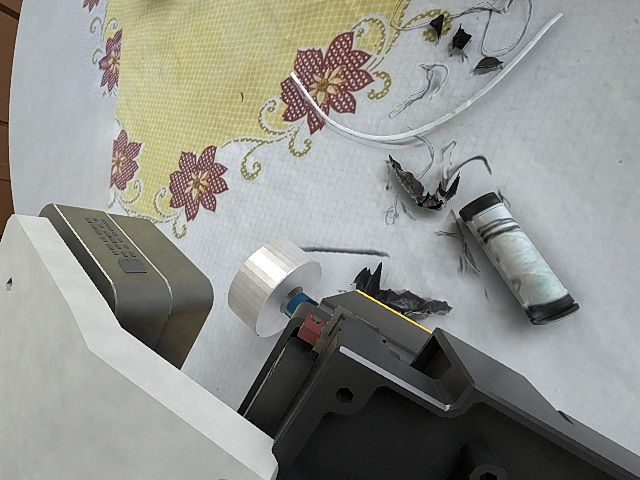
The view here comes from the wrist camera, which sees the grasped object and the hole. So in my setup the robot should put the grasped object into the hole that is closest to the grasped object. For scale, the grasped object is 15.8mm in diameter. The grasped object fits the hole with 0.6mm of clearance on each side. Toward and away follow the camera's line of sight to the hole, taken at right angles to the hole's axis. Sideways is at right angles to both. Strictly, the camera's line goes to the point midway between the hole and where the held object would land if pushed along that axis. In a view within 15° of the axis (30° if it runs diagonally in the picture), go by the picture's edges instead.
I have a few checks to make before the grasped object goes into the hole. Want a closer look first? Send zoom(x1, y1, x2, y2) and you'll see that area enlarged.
zoom(250, 260, 350, 360)
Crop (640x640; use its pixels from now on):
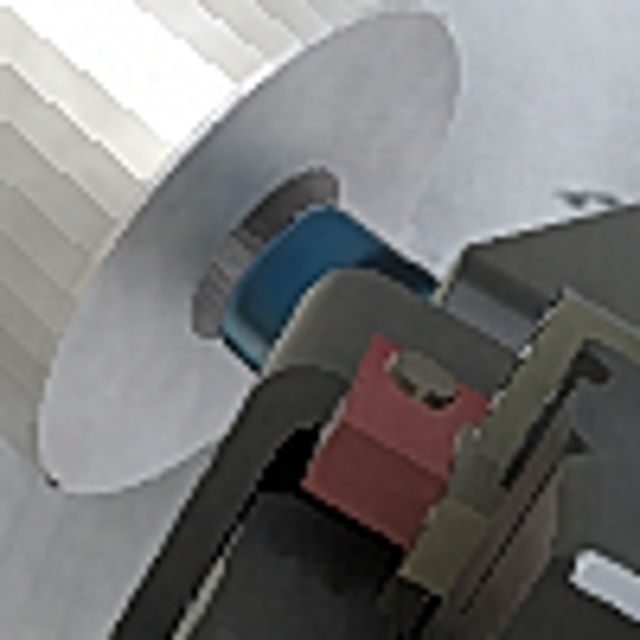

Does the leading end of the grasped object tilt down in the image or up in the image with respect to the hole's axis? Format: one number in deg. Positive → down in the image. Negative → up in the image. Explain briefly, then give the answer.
Leading end at [282, 275]
10 mm back along its center line: [369, 349]
If it were straight, that would be at [369, 349]
The difference has a component of 0.5 px down in the image
At about 12.58 px/mm, that's 0.5 / 12.58 = 0.0 mm
Its rear end leans asin(0.0 / 10) = 0° that way
Answer: 0

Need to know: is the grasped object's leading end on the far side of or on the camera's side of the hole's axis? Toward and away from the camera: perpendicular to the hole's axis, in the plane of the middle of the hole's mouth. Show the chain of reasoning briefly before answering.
Leading end at [282, 275], hole at [266, 254]
Gap along the axis ≈ 0.9 mm
Pushed straight in, it lands at [275, 268]
Its miss has a component of 15.4 px away from the camera
Scale that way ≈ 4.52 px/mm
Offset = 15.4 / 4.52 = 3.4 mm
Answer: Far side

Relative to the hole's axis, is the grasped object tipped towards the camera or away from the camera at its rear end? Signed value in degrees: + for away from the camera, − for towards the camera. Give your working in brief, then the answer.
If it were straight, the grasped object would be seen about 69° from end-on
It's seen about 68° from end-on
Its rear end leans 69 - 68 = 1° towards the camera, so its leading end points away from the camera
Answer: -1
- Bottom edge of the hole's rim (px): [198, 336]
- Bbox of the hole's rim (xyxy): [190, 168, 338, 339]
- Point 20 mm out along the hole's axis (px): [448, 408]
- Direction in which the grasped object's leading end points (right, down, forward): [-0.74, -0.52, 0.43]
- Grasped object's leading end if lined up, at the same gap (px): [274, 260]
